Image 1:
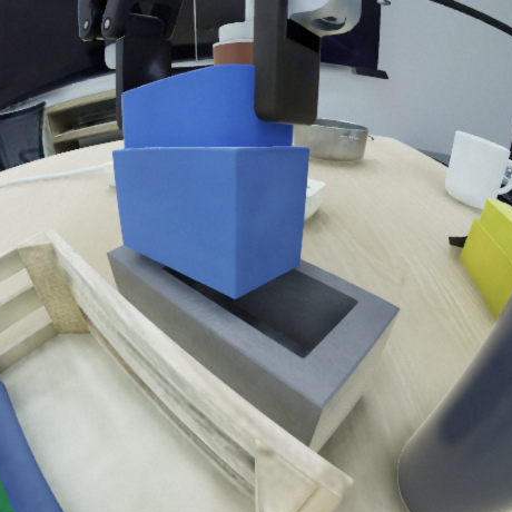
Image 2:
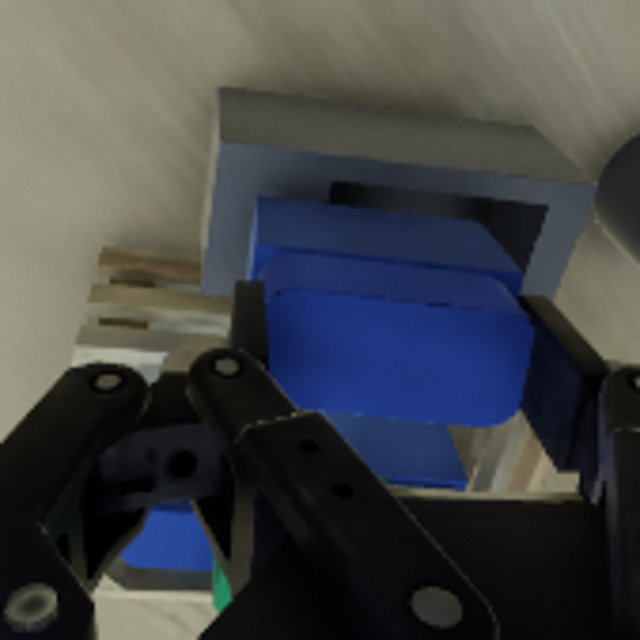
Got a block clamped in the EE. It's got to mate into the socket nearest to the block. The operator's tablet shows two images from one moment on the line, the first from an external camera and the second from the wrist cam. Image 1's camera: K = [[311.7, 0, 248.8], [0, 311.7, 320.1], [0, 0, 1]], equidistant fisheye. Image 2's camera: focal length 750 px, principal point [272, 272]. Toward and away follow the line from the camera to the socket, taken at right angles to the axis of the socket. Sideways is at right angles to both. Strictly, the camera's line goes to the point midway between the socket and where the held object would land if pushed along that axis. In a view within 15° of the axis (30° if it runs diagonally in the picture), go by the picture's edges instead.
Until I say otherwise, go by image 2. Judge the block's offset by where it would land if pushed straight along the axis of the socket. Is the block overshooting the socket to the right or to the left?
left

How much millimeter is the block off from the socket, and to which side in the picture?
20 mm to the left

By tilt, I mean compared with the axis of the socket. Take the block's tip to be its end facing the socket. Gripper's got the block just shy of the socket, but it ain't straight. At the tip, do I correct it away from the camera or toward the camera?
Toward

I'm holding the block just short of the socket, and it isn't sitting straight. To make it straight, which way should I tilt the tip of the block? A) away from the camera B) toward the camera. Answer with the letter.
B

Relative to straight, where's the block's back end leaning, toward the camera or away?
It's leaning toward the camera.
